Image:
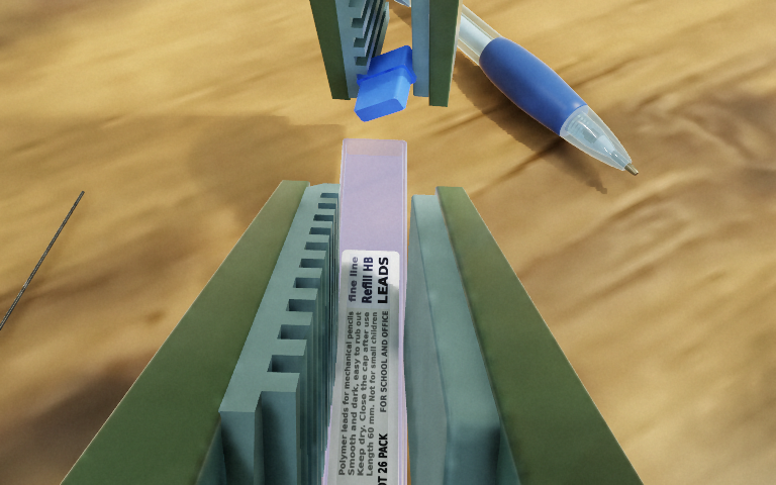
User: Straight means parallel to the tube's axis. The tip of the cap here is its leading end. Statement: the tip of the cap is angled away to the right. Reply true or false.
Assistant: false
